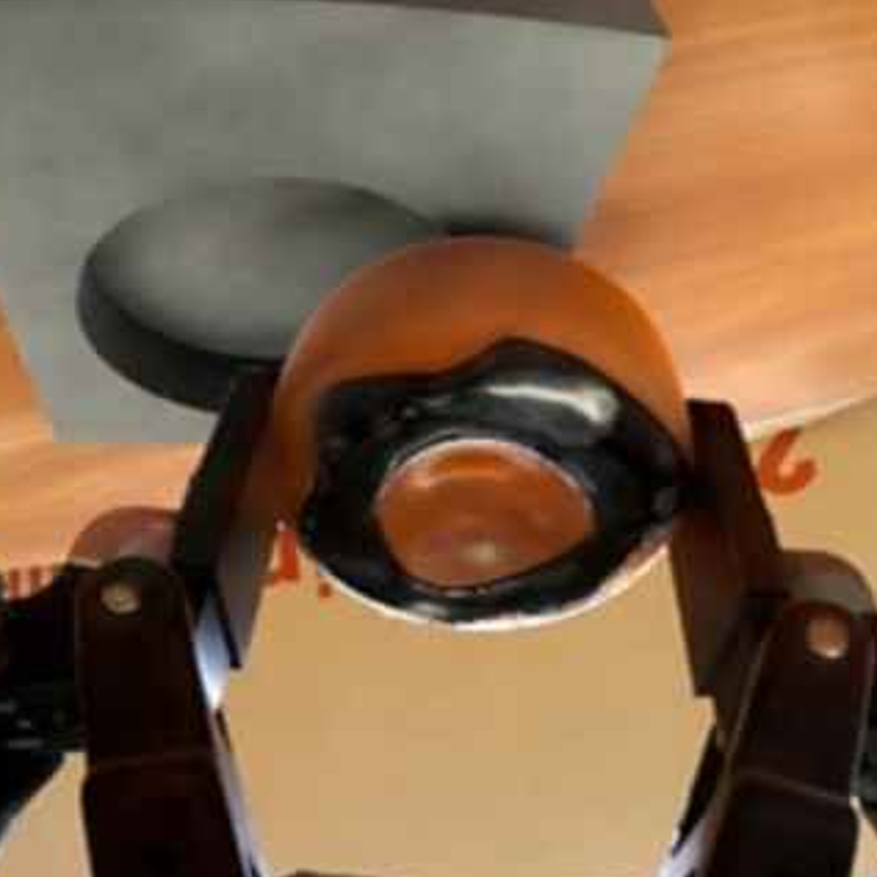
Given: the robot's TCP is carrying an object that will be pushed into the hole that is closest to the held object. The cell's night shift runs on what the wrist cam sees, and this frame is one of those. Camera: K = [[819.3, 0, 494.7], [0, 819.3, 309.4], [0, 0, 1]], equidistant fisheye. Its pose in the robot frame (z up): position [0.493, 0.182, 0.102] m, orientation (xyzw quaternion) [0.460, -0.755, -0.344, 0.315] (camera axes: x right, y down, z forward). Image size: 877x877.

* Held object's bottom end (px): (481, 399)
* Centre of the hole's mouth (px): (277, 321)
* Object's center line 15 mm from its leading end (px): (479, 465)
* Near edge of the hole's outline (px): (242, 177)
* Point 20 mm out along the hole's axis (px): (279, 433)
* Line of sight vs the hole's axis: 54.9°
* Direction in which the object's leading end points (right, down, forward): [0.01, -0.53, 0.85]
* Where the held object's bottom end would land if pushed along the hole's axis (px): (467, 317)
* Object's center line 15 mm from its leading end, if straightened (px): (497, 488)
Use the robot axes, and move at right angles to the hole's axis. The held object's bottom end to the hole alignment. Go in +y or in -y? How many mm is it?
25.9 mm +y
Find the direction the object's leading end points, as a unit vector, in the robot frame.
[-0.43, 0.01, -0.91]
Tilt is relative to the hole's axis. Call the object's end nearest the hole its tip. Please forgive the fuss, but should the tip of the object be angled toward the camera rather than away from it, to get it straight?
Yes
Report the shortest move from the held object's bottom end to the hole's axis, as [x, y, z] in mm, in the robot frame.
[17.2, 25.9, 0.0]
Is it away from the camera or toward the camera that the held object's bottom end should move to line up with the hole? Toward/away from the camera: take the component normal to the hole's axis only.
Toward
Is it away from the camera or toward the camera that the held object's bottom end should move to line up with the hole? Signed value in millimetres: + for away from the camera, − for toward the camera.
-3.8
